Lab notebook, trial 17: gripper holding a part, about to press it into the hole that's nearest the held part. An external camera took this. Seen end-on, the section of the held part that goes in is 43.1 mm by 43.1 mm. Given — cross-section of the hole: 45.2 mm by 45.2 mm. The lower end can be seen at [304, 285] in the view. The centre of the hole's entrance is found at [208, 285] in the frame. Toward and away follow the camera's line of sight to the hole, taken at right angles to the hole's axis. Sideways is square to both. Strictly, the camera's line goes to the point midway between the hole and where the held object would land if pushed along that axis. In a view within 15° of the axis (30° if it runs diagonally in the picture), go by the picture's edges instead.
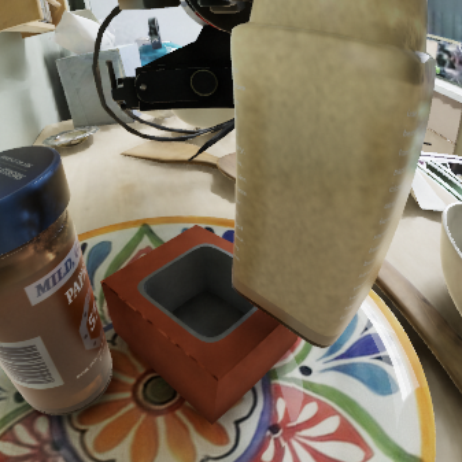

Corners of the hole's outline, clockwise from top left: [136, 286], [205, 242], [279, 284], [210, 344]
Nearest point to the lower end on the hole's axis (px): [208, 250]

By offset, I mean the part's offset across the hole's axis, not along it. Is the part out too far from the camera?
No

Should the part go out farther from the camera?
Yes
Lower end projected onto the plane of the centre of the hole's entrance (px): [294, 321]
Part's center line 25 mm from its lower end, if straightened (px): [318, 226]

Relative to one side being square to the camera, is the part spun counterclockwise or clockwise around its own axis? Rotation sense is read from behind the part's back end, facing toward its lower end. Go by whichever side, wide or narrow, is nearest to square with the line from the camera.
Clockwise

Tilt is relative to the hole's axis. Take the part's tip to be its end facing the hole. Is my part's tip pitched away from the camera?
Yes.
